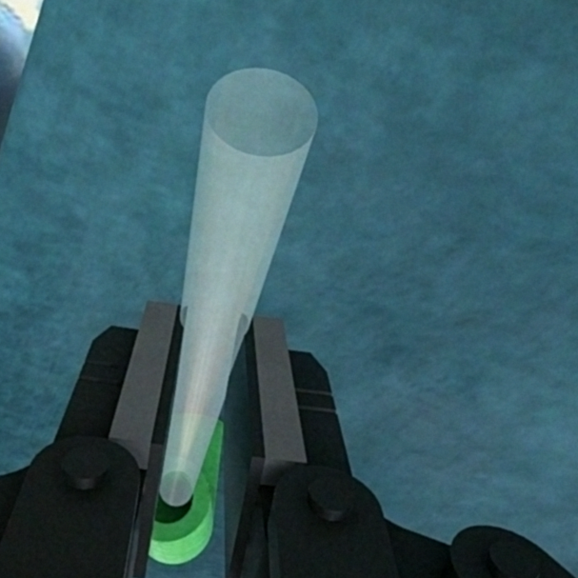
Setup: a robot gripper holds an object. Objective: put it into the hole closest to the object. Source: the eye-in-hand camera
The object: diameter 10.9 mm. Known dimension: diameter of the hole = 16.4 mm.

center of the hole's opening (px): [167, 497]
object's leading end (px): [176, 488]
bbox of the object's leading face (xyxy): [159, 470, 193, 506]
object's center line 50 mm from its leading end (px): [184, 451]
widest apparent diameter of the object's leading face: 36 px
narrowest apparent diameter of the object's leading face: 34 px
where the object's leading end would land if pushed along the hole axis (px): [177, 492]

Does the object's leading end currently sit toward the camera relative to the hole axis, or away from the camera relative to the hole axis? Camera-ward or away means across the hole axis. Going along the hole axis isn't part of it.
away

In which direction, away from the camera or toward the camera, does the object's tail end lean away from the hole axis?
toward

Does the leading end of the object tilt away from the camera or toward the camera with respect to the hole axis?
away

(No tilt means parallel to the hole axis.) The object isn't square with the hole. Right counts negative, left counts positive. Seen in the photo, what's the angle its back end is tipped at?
-4.6°

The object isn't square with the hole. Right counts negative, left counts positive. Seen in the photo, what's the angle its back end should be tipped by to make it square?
4.6°
